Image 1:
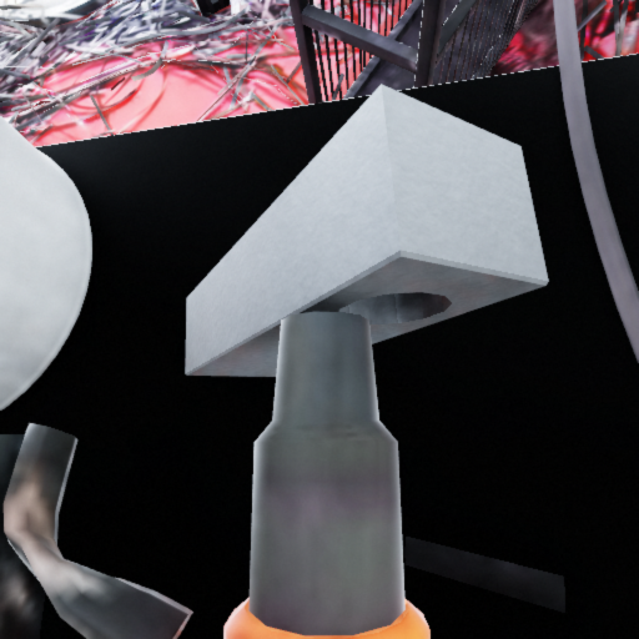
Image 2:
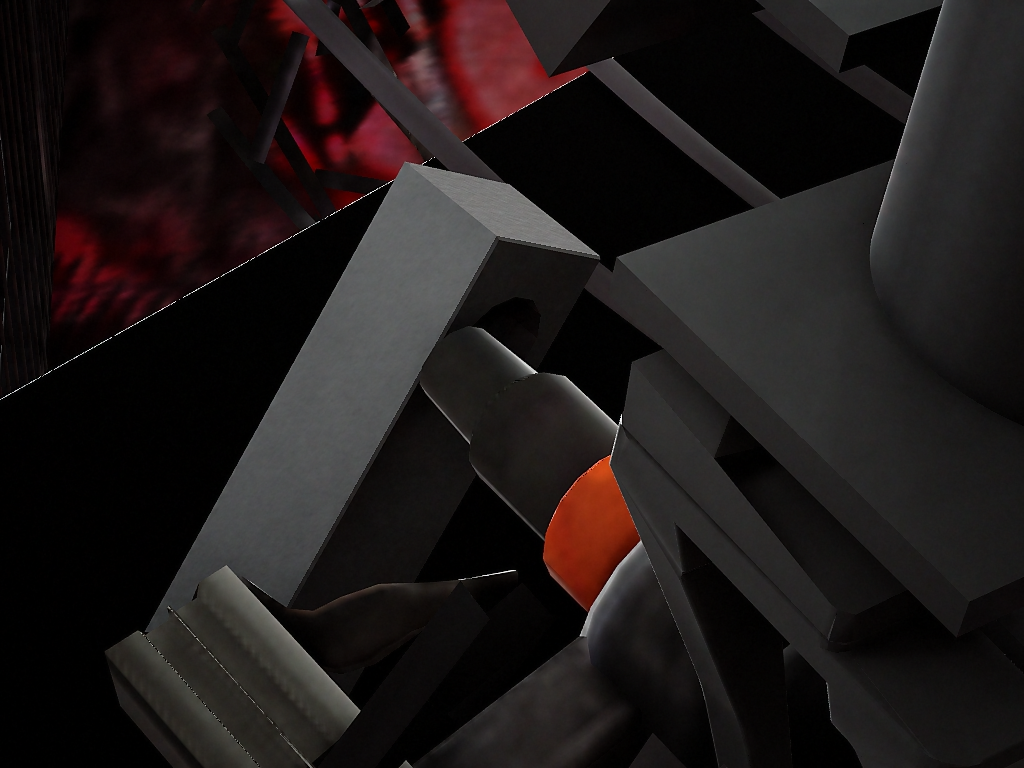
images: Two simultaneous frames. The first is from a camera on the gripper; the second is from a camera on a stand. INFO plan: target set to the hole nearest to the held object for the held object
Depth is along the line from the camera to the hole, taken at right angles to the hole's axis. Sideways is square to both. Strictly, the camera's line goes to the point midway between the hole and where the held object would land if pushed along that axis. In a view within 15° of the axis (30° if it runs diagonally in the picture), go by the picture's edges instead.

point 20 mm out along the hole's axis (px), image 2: (577, 412)
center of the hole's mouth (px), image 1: (393, 310)
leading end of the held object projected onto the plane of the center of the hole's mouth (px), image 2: (445, 353)
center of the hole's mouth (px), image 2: (497, 345)
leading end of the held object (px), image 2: (454, 361)
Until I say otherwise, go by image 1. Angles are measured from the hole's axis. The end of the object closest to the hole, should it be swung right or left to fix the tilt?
It should be swung left.
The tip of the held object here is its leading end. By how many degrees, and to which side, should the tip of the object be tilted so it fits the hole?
3° to the left
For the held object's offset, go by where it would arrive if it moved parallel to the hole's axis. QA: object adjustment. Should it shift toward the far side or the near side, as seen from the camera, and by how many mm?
Far side, 4.9 mm
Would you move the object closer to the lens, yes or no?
No
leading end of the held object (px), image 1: (325, 322)
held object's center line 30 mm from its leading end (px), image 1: (326, 530)
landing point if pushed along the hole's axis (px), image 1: (324, 308)
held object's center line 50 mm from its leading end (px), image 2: (648, 548)
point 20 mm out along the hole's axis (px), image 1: (406, 434)
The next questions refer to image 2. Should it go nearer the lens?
No
